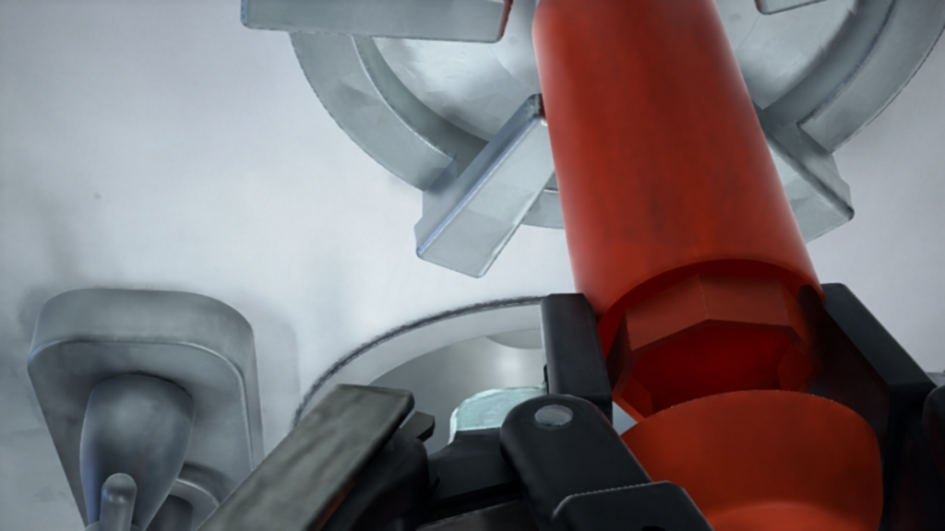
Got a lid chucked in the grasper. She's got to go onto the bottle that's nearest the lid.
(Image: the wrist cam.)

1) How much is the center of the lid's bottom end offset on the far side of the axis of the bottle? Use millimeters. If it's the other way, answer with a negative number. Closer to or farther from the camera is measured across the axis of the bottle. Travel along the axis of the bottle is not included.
-5.2

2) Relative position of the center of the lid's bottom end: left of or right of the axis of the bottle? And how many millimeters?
left, 0.1 mm

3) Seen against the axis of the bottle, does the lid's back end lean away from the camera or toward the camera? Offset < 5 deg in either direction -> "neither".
neither
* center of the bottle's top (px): (716, 382)
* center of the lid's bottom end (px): (732, 469)
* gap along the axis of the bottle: 16.6 mm
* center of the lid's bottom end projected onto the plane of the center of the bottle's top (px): (711, 361)
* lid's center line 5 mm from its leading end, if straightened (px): (739, 505)
